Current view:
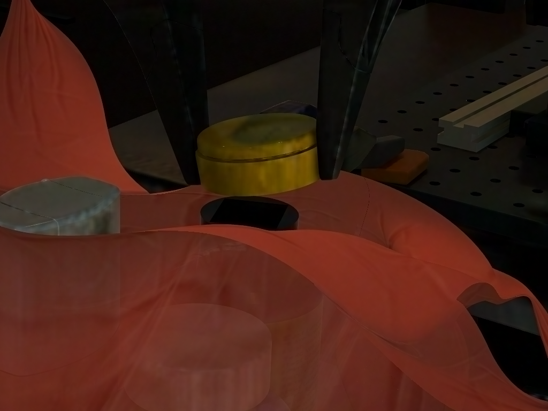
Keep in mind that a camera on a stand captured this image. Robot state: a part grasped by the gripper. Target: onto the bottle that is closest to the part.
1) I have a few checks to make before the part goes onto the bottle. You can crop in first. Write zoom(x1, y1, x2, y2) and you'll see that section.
zoom(130, 60, 380, 310)
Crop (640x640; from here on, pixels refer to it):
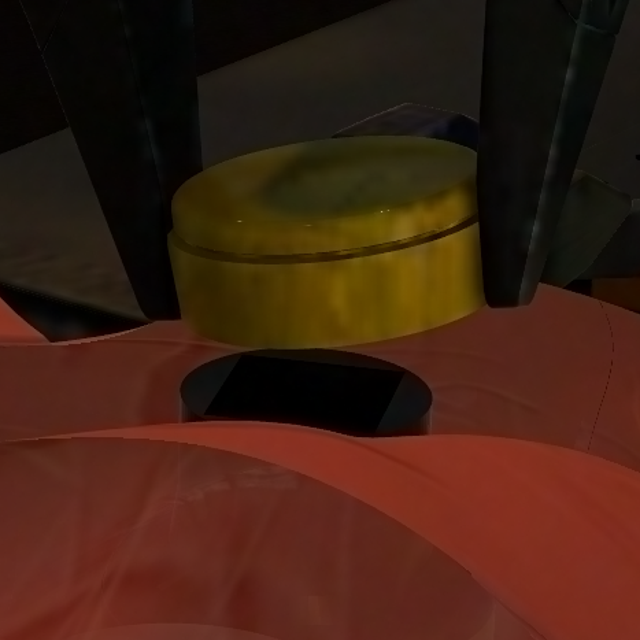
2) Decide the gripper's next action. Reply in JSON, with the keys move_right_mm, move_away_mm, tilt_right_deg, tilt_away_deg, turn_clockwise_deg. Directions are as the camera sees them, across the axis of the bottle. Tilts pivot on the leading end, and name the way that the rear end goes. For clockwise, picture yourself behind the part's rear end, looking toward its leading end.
{"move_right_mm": -3.9, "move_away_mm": 1.0, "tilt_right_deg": 9, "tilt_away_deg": -3, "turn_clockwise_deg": 0}
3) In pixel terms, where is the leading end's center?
(342, 295)
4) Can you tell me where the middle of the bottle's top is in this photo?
(306, 392)
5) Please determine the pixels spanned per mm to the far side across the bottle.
3.0
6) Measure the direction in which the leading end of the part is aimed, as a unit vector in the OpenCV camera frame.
[0.11, 0.94, 0.32]
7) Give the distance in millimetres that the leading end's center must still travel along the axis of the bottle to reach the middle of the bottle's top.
13.3 mm
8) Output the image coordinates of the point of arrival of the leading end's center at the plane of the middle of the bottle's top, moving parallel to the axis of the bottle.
(337, 396)
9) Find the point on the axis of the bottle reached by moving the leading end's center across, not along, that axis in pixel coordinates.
(310, 290)
